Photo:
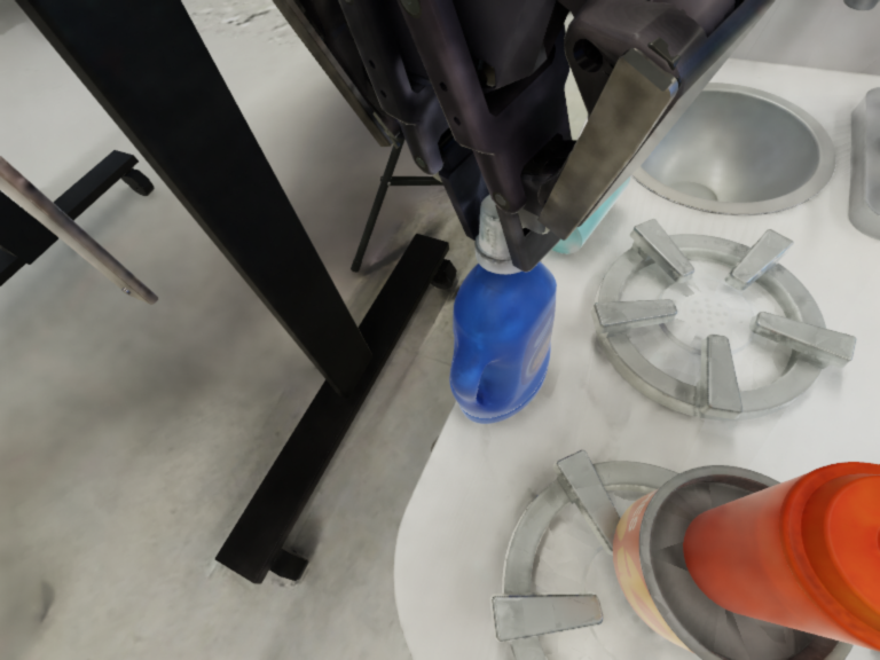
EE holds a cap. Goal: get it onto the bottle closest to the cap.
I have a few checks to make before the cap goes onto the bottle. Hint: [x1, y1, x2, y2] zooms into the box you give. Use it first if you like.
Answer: [430, 190, 550, 310]
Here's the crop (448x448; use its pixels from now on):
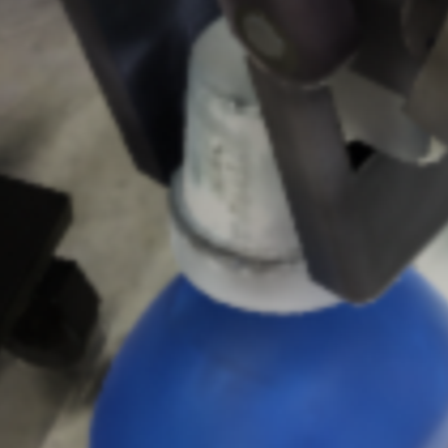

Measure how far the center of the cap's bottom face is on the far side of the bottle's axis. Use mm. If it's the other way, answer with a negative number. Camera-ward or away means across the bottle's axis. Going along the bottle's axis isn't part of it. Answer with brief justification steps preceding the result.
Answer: Bottom at (285, 236), bottle at (268, 314)
Gap along the axis ≈ 7.0 mm
Pushed straight on, it lands at (284, 276)
Its miss has a component of 38.4 px farther from the camera
Scale that way ≈ 6.92 px/mm
Offset = 38.4 / 6.92 = 5.5 mm
=> 5.5

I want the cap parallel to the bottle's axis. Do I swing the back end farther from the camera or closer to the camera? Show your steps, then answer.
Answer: If it were straight, the cap would be seen about 40° from end-on
It's seen about 49° from end-on
Its back end leans 49 - 40 = 9° farther from the camera, so its bottom points closer to the camera
=> Closer

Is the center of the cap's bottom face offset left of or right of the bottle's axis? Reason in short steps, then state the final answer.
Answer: Bottom at (285, 236), bottle at (268, 314)
Gap along the axis ≈ 7.0 mm
Pushed straight on, it lands at (284, 276)
Its miss has a component of 14.9 px right
Scale that way ≈ 8.81 px/mm
Offset = 14.9 / 8.81 = 1.7 mm
=> Right
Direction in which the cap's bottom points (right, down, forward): [0.12, 0.63, 0.77]
